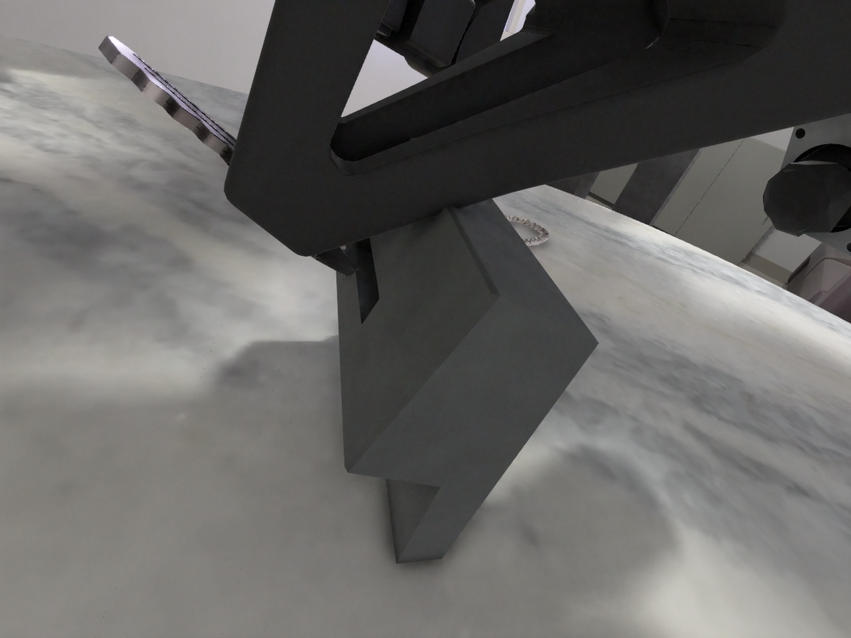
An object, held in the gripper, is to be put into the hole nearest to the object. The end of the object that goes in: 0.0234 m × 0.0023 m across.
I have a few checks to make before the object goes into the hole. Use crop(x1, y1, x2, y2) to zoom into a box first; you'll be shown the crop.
crop(40, 0, 550, 510)
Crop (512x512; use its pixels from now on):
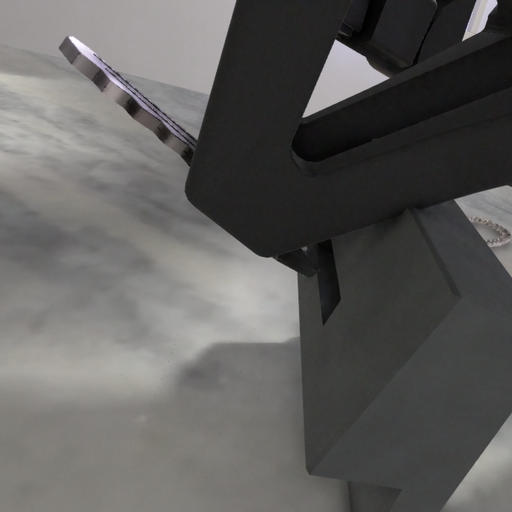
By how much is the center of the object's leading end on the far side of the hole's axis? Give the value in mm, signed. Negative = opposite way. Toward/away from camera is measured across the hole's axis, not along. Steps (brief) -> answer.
Leading end at (316, 256), hole at (325, 268)
Gap along the axis ≈ 1.8 mm
Pushed straight in, it lands at (324, 260)
Its miss has a component of 4.4 px away from the camera
Scale that way ≈ 1.59 px/mm
Offset = 4.4 / 1.59 = 2.8 mm
Answer: 2.8
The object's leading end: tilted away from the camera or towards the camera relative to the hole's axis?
Away
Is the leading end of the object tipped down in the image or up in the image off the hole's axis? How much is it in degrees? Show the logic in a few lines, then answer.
Leading end at (316, 256)
30 mm back along its center line: (175, 135)
If it were straight, that would be at (148, 182)
The difference has a component of 53.6 px up in the image
At about 6.41 px/mm, that's 53.6 / 6.41 = 8.4 mm
Its back end leans asin(8.4 / 30) = 16° that way, so its leading end points down in the image
Answer: 16 deg down
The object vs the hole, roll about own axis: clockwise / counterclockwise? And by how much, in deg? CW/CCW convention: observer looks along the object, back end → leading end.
2 deg counterclockwise
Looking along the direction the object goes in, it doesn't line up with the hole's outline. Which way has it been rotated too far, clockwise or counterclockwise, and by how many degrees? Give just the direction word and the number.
counterclockwise 2
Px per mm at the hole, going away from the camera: 1.6
